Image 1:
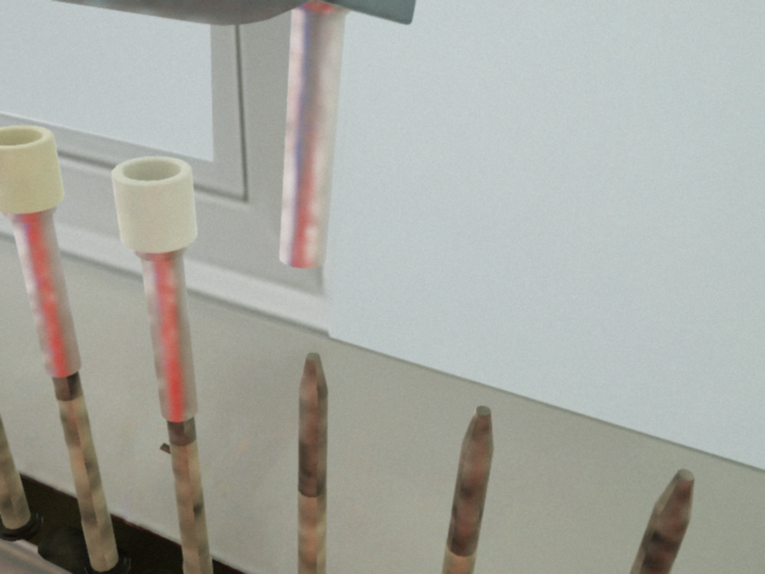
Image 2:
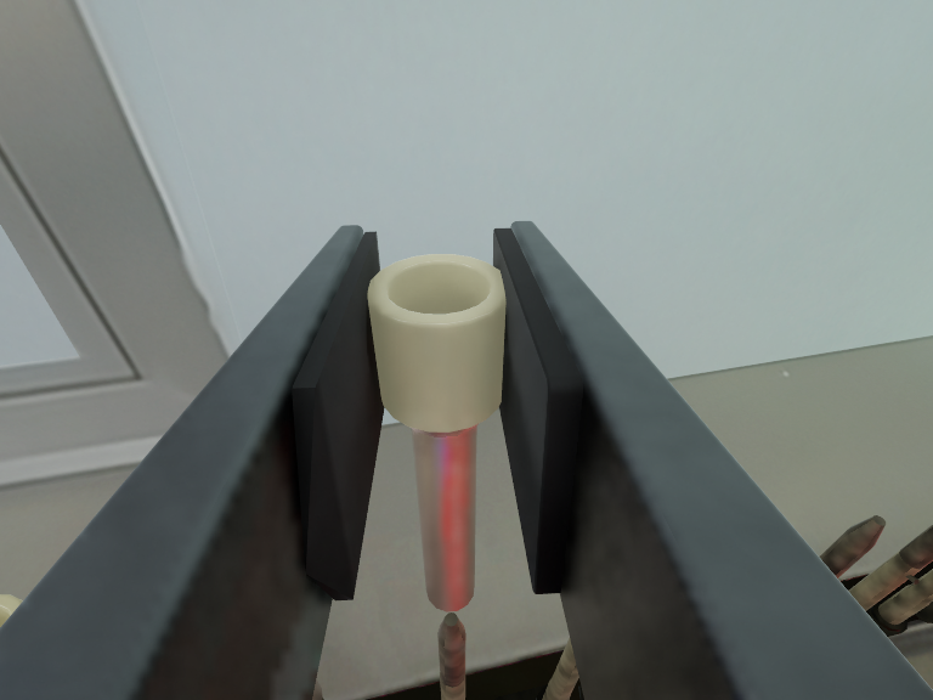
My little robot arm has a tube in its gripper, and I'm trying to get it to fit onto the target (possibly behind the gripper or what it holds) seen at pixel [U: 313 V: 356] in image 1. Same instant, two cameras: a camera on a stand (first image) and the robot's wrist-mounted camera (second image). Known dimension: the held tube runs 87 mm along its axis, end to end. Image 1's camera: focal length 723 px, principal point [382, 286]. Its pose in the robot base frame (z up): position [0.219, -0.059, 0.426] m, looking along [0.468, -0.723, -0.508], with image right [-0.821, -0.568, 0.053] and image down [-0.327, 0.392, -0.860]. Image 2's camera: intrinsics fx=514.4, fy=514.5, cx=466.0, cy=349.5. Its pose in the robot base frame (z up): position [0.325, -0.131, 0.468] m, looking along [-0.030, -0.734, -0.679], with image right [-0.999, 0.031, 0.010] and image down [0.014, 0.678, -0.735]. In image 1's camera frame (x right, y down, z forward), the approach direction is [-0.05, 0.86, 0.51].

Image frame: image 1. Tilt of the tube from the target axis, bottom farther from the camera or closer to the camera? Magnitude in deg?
closer, 5°
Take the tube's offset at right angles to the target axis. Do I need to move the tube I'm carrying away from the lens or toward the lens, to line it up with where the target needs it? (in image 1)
I need to move it away from the lens.
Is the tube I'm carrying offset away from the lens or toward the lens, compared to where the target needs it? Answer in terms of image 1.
It's offset toward the lens.
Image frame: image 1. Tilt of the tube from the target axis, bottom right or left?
left
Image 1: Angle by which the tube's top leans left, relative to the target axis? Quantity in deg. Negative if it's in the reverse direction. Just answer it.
-3
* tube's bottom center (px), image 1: [302, 258]
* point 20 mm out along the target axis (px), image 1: [313, 296]
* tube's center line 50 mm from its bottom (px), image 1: [315, 59]
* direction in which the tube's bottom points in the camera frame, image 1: [-0.11, 0.90, 0.43]
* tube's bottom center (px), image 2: [450, 587]
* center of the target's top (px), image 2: [451, 619]
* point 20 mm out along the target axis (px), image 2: [450, 591]
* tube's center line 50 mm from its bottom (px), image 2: [445, 450]
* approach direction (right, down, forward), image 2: [-0.01, 0.73, 0.68]
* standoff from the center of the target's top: 33.8 mm
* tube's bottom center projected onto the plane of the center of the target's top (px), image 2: [451, 636]
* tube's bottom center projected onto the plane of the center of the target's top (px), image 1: [303, 364]
